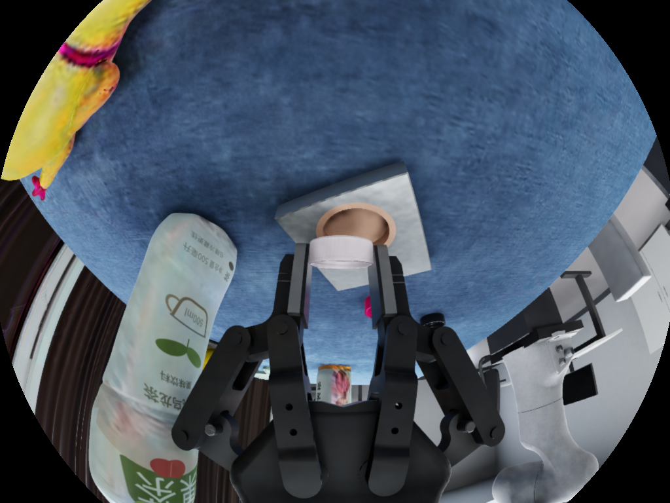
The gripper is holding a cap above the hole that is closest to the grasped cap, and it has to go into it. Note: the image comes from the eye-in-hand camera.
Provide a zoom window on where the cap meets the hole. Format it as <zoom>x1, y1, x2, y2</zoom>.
<zoom>250, 180, 430, 360</zoom>
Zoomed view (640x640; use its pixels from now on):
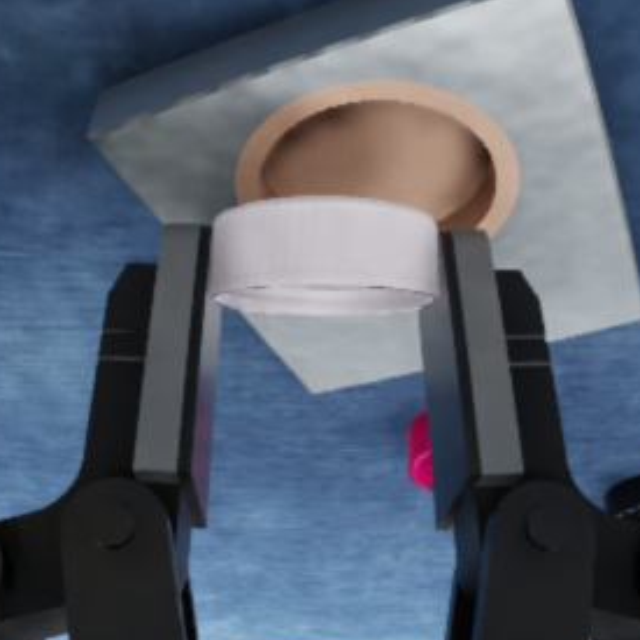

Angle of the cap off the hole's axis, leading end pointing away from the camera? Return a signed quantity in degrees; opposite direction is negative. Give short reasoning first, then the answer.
If it were straight, the cap would be seen about 48° from end-on
It's seen about 77° from end-on
Its back end leans 77 - 48 = 29° farther from the camera, so its leading end points closer to the camera
=> -29

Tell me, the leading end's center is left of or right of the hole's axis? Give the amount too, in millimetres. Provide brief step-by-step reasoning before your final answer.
Leading end at [324, 221], hole at [377, 191]
Gap along the axis ≈ 9.0 mm
Pushed straight in, it lands at [325, 176]
Its miss has a component of 52.3 px left
Scale that way ≈ 6.65 px/mm
Offset = 52.3 / 6.65 = 7.9 mm
=> 7.9 mm left

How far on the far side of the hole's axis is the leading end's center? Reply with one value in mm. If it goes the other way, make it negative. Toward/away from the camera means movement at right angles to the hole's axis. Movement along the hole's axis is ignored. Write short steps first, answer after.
Leading end at [324, 221], hole at [377, 191]
Gap along the axis ≈ 9.0 mm
Pushed straight in, it lands at [325, 176]
Its miss has a component of 15.2 px closer to the camera
Scale that way ≈ 4.63 px/mm
Offset = 15.2 / 4.63 = 3.3 mm
=> -3.3
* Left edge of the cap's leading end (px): [213, 222]
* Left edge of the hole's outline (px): [258, 192]
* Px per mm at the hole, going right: 6.6
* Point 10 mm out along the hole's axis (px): [379, 241]
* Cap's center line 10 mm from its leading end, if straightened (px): [323, 277]
